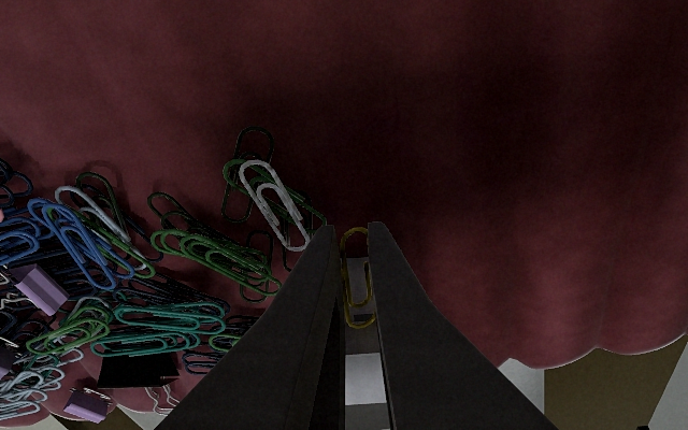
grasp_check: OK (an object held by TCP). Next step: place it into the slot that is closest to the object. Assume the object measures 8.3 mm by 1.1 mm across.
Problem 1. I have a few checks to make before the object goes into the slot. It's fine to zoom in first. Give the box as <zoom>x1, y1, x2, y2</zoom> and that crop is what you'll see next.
<zoom>290, 210, 440, 360</zoom>
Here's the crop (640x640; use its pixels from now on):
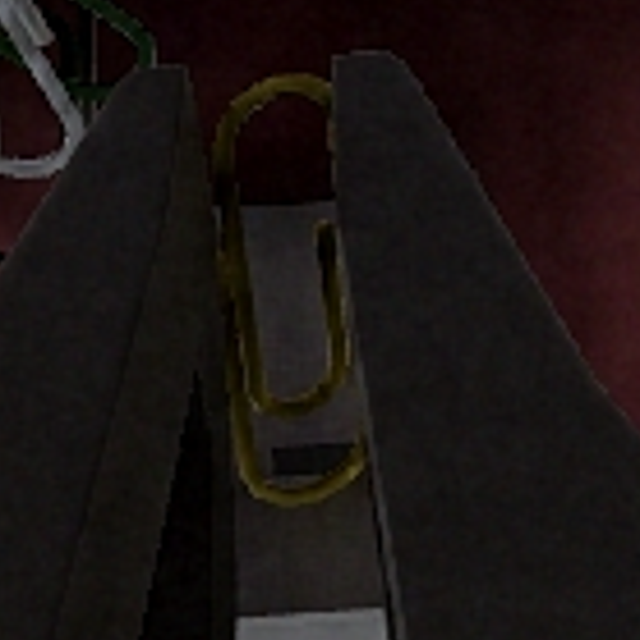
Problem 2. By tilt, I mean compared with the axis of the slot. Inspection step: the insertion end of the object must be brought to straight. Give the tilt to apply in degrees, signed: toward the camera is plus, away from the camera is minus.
-5.3°
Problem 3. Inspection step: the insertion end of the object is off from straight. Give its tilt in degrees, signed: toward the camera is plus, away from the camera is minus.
5.3°
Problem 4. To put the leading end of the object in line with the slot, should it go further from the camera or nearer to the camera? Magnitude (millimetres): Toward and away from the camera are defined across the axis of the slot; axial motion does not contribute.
Further, 3.2 mm
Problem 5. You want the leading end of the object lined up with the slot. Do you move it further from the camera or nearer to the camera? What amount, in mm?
Further, 3.2 mm
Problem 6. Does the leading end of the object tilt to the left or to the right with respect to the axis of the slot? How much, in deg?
Right, 0.8°
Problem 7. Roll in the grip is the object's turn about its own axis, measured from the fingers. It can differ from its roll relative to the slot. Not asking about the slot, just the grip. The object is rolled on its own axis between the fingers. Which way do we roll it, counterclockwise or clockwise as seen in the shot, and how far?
Clockwise, 21.9°
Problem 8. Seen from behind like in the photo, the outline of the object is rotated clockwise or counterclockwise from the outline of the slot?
counterclockwise
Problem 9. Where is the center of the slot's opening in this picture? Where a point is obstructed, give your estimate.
(345, 457)
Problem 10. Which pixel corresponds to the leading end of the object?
(316, 498)
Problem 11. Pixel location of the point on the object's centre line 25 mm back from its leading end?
(271, 153)
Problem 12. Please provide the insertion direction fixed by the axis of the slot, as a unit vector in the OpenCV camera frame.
[0.10, 0.76, 0.65]
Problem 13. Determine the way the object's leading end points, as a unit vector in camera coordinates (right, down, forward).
[0.11, 0.81, 0.57]
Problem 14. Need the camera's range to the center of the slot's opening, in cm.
12.3 cm
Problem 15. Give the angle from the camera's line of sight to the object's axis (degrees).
42.0°
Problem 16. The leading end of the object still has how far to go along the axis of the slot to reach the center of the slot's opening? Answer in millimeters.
0.7 mm
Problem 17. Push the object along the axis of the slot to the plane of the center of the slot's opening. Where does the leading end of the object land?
(317, 506)
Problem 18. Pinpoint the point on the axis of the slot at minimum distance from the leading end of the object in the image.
(345, 449)
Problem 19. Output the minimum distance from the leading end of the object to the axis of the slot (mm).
3.7 mm
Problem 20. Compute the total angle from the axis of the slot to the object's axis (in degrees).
5.3°
